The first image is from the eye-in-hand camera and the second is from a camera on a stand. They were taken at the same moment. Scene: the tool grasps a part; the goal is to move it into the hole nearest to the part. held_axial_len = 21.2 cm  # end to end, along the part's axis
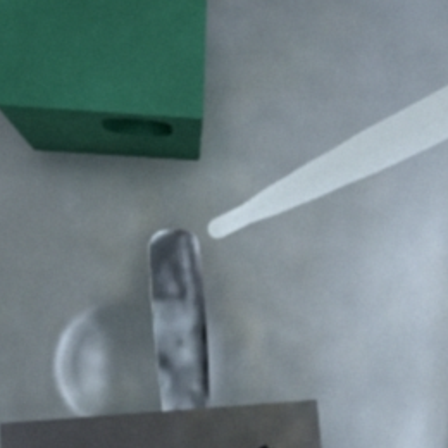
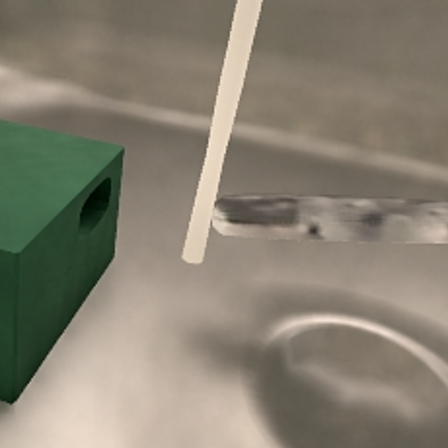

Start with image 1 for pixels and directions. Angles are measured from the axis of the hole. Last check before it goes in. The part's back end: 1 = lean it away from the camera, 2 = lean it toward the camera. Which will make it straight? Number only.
1
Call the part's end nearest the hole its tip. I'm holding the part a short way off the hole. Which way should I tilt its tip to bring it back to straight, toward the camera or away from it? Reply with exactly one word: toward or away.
toward
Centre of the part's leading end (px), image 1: [173, 231]
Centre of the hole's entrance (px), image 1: [137, 127]
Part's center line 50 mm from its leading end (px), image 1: [184, 391]
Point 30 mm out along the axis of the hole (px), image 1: [136, 231]
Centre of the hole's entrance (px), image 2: [95, 207]
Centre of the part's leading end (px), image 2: [213, 213]
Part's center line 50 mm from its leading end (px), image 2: [406, 219]
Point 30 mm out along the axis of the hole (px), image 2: [207, 234]
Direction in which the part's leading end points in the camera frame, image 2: [-0.99, -0.01, 0.14]
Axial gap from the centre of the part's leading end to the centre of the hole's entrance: 29.5 mm
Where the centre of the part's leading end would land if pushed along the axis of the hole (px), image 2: [111, 189]
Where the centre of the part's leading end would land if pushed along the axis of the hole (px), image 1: [175, 130]
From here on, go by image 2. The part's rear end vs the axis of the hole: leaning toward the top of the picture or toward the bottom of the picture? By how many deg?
Up, 10.9 degrees
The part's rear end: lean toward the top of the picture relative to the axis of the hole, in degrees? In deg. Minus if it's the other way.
10.9
